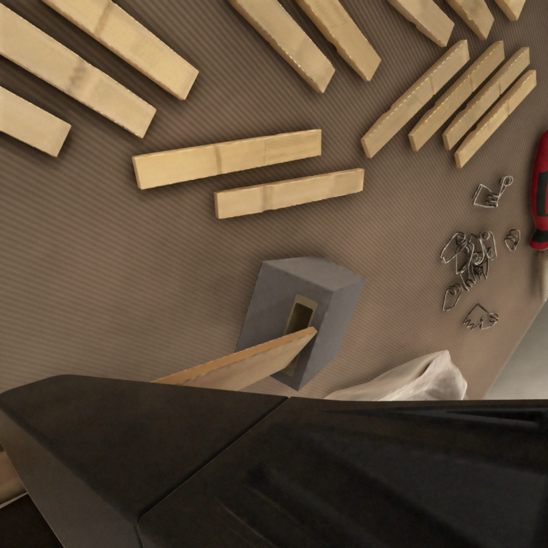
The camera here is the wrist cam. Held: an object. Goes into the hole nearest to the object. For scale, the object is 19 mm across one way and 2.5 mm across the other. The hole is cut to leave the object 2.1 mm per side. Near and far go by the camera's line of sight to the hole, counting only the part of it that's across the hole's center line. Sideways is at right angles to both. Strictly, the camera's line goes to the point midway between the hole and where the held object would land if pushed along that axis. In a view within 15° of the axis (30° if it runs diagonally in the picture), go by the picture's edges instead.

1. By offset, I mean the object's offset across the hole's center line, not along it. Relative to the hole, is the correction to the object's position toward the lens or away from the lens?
Away from the lens
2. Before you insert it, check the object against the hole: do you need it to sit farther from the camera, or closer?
Farther
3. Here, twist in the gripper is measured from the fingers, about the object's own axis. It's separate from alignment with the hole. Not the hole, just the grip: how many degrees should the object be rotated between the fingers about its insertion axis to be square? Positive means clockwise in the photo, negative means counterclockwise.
-22°
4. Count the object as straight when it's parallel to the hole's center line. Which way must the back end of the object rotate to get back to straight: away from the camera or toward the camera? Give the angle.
Toward the camera, 4°
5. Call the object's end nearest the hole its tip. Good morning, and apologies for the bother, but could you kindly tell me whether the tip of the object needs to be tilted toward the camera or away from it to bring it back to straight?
Away
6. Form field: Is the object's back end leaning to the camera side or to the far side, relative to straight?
The back end leans 4° to the far side.
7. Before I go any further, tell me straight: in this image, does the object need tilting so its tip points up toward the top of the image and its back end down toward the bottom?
Yes
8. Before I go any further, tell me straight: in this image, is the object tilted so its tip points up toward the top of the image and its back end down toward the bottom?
No
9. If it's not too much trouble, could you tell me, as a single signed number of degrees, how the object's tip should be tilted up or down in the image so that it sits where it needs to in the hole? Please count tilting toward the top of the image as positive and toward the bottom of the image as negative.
+5°
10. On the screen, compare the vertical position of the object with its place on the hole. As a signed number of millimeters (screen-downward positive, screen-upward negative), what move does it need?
-4.1 mm
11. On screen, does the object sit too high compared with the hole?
No
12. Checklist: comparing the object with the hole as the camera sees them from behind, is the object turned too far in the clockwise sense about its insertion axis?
Yes
